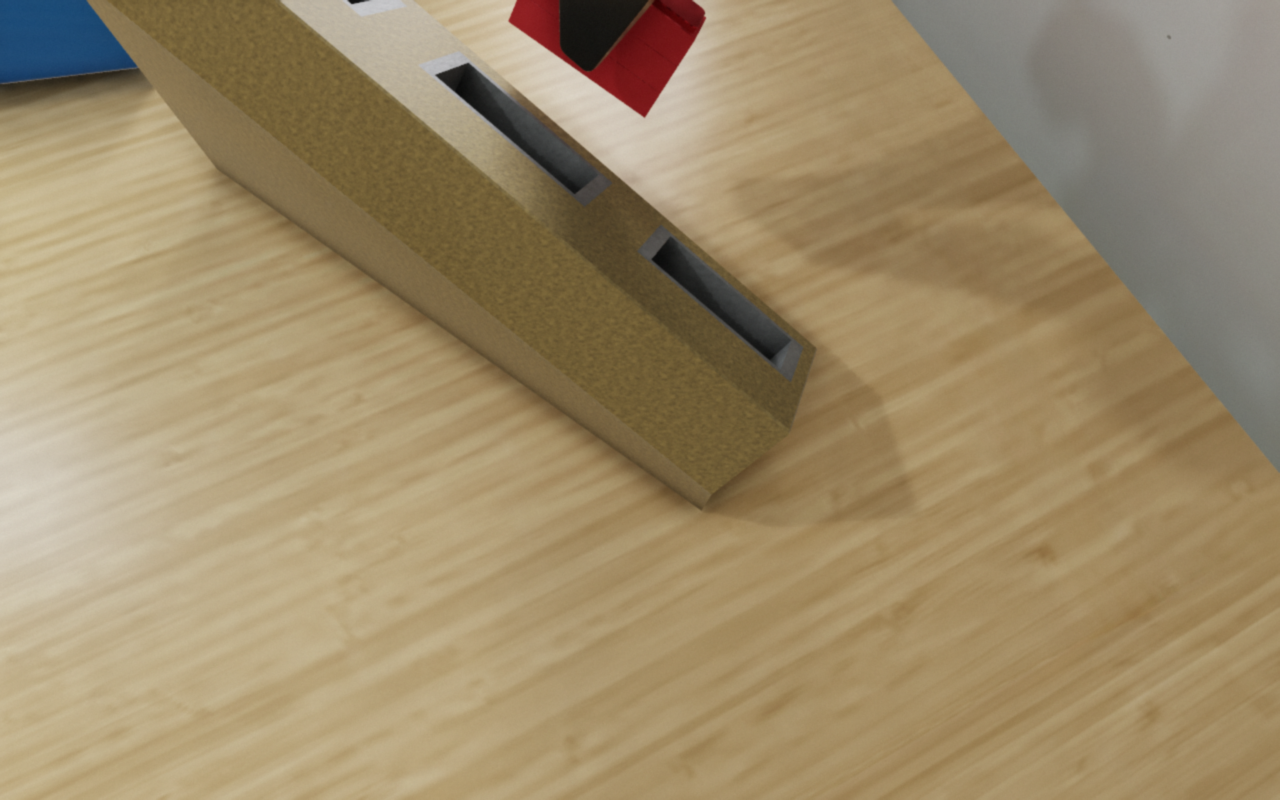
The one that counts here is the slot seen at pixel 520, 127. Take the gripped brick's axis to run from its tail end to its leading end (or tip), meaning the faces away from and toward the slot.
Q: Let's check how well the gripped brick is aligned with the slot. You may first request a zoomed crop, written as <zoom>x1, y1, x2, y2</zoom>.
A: <zoom>320, 0, 710, 390</zoom>
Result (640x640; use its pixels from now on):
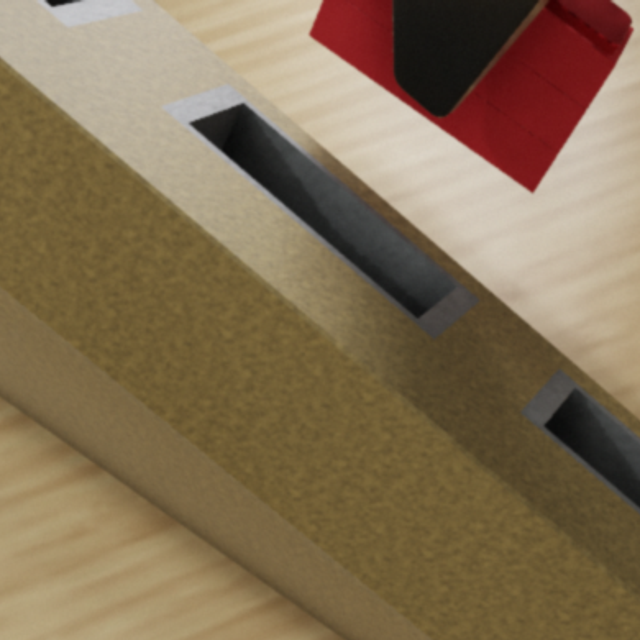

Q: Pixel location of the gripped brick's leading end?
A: [436, 98]

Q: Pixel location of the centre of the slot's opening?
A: [329, 208]

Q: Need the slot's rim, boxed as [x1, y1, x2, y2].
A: [187, 102, 457, 318]

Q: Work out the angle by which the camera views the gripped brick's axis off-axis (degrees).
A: 60.8 degrees

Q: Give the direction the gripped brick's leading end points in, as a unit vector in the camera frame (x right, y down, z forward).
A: [-0.49, 0.48, 0.73]

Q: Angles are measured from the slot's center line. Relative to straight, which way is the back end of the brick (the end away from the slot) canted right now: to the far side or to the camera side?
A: Camera side

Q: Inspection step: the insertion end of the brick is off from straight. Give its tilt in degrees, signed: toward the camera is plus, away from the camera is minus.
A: -7.0°

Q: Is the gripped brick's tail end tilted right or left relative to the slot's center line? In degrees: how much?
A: Left, 2.2 degrees

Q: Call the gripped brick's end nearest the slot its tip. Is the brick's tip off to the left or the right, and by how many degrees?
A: The right, 2.2°

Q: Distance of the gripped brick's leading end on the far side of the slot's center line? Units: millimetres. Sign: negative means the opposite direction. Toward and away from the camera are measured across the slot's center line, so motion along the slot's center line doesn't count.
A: 28.1

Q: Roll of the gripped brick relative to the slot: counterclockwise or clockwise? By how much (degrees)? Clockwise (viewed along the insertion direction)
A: Counterclockwise, 11.1 degrees

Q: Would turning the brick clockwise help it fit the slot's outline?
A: Yes.

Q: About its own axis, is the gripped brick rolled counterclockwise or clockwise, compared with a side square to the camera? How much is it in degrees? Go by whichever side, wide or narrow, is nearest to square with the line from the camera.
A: Clockwise, 3.9 degrees
